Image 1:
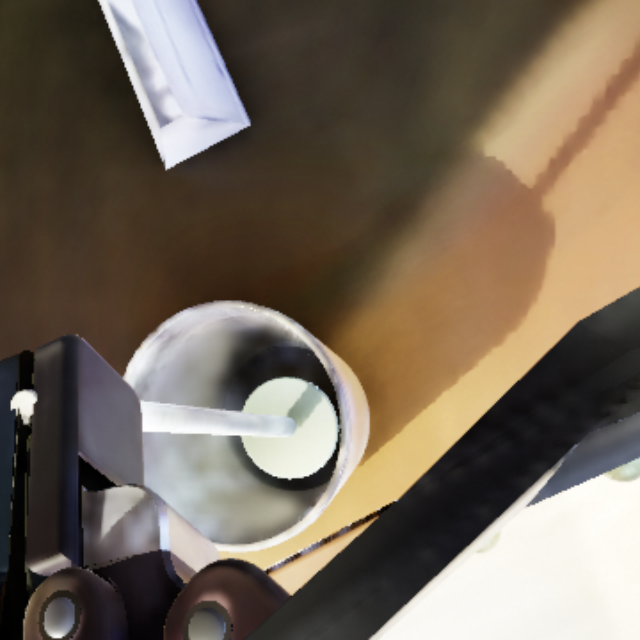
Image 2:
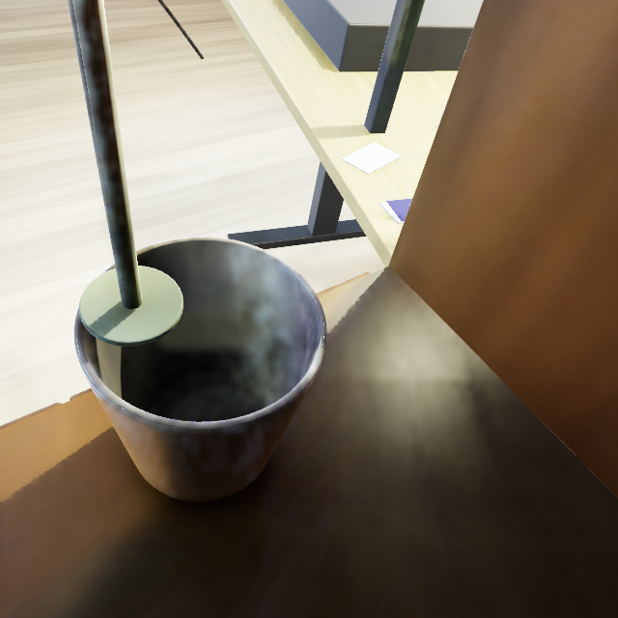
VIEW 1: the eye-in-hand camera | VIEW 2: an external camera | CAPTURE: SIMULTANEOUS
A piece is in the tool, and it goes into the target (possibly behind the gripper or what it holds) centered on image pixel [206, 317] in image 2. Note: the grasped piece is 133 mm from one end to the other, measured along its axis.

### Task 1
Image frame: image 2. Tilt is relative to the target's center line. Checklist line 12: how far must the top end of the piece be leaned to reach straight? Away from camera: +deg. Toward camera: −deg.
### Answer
3°
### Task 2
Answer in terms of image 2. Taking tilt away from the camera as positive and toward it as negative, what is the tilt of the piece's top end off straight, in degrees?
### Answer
-3°
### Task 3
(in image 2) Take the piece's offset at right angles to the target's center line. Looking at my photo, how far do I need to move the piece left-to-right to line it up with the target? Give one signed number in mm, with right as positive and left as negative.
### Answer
+18.9 mm
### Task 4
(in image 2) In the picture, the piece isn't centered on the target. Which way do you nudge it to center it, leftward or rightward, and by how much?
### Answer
Rightward, 18.9 mm
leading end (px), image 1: [289, 427]
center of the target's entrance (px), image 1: [225, 423]
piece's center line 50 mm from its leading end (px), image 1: [224, 422]
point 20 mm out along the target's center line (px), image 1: [198, 425]
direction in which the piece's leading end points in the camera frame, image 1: [0.45, 0.21, 0.87]
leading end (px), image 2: [132, 306]
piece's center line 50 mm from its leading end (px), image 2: [107, 144]
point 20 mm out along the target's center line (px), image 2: [207, 265]
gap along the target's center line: 3.4 mm
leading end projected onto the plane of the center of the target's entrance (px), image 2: [134, 314]
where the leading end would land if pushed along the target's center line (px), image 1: [292, 426]
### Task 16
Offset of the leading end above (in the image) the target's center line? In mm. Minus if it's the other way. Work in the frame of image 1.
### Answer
-2.8
